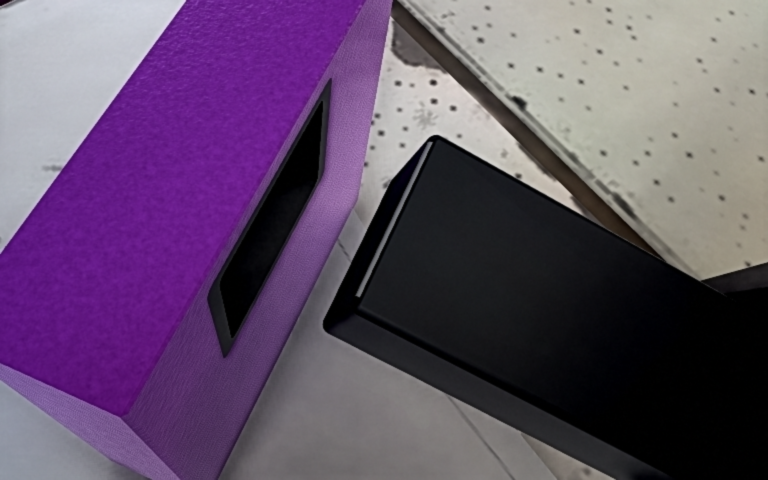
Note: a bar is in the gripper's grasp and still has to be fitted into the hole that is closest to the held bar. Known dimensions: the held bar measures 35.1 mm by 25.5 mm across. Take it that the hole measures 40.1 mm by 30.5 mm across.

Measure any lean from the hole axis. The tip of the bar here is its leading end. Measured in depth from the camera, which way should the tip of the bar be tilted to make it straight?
Away from the camera

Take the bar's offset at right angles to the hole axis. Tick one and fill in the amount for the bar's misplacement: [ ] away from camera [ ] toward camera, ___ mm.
Toward camera, 5.7 mm

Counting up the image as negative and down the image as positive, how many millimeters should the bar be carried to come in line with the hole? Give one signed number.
+5.2 mm

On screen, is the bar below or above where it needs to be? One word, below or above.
above

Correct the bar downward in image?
Yes

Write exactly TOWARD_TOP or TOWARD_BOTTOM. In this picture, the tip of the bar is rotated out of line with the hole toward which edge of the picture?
TOWARD_TOP
